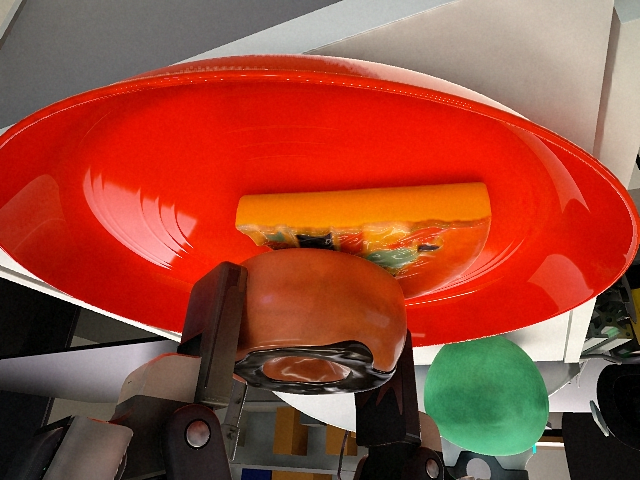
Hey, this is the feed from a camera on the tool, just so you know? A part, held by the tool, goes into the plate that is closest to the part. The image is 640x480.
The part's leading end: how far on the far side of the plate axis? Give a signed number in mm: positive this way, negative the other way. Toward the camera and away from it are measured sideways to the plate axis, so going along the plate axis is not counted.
-1.9
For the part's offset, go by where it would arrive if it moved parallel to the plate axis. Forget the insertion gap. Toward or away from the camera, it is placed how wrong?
Too much toward the camera
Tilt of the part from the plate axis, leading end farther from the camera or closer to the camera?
Farther
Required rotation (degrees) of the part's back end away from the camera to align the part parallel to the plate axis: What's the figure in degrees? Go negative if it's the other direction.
+6
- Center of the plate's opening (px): (308, 285)
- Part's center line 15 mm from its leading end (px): (307, 339)
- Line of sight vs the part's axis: 64 degrees
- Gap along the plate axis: 4.0 mm
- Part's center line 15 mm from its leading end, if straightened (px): (306, 341)
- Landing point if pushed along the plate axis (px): (310, 283)
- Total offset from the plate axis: 2.0 mm
